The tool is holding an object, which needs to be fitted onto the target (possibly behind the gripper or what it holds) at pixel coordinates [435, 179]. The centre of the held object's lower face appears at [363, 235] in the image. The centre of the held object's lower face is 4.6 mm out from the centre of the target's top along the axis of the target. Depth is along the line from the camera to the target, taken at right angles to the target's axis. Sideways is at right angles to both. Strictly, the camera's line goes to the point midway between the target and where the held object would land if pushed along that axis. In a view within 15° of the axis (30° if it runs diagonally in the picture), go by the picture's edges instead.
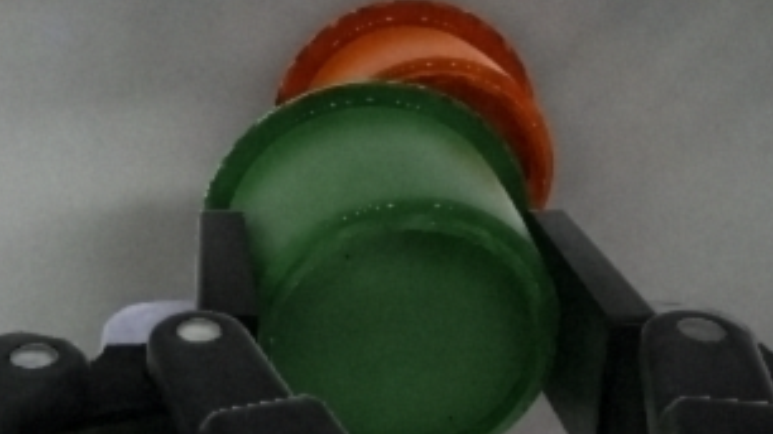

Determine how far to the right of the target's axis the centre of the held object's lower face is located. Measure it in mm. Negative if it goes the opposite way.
-14.8
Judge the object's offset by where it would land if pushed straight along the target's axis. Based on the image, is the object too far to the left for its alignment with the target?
Yes
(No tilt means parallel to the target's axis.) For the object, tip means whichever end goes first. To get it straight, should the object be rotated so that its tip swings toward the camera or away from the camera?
Away from the camera
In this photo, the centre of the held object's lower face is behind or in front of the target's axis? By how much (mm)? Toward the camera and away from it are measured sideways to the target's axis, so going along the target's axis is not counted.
behind, 1.4 mm
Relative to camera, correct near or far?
Near
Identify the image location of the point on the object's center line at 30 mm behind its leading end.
[395, 326]
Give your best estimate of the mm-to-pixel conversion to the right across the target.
6.1
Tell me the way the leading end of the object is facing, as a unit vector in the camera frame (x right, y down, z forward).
[0.01, -0.37, 0.93]
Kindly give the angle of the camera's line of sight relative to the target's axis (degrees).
21.4 degrees
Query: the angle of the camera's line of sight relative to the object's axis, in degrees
27.0 degrees
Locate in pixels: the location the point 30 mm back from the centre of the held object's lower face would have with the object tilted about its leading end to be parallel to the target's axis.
[392, 311]
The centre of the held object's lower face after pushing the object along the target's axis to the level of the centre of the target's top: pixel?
[359, 225]
